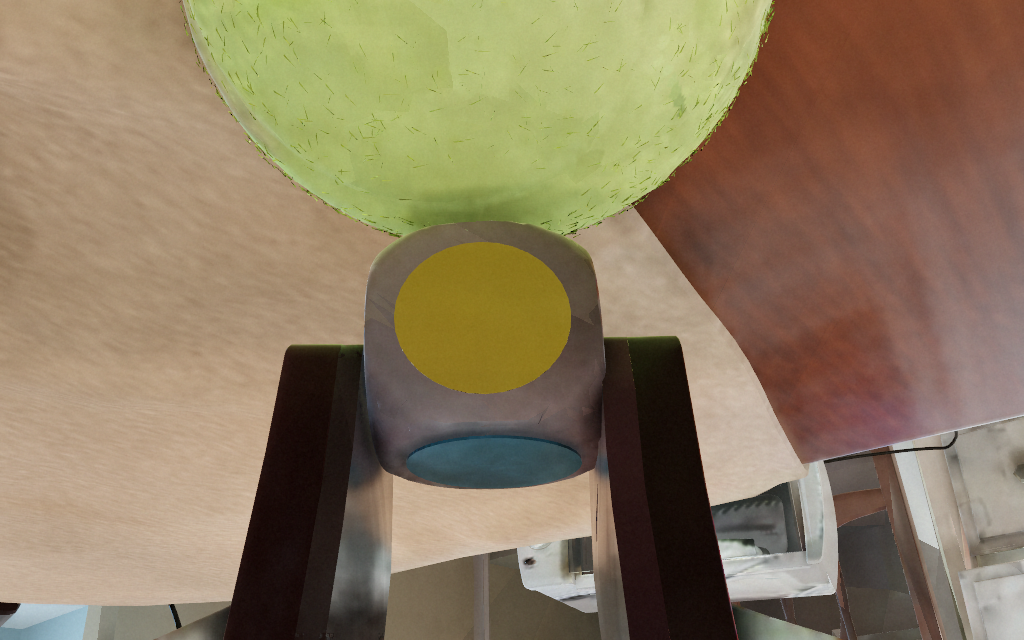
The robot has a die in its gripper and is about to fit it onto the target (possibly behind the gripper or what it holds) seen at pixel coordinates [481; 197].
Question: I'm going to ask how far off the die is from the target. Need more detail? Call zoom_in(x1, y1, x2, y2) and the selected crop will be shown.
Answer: zoom_in(270, 0, 840, 570)
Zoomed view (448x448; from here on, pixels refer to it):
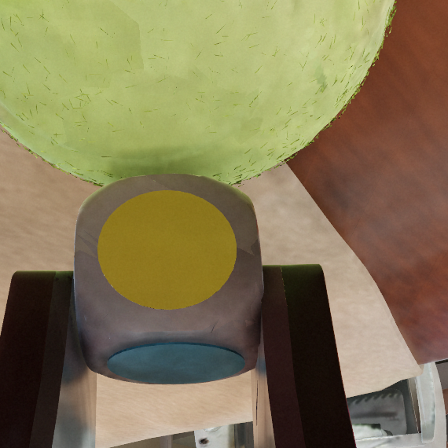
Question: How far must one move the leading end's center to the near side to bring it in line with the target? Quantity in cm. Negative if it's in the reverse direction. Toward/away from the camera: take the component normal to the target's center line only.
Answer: 0.37
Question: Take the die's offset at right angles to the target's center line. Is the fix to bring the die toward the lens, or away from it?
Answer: Toward the lens, 3.7 mm.
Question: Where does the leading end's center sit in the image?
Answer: (168, 212)
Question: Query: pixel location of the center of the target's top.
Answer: (166, 155)
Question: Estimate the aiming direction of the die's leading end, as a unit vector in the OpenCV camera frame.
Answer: [-0.03, -0.89, 0.45]
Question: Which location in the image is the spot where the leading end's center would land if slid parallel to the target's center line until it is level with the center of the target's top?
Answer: (167, 172)
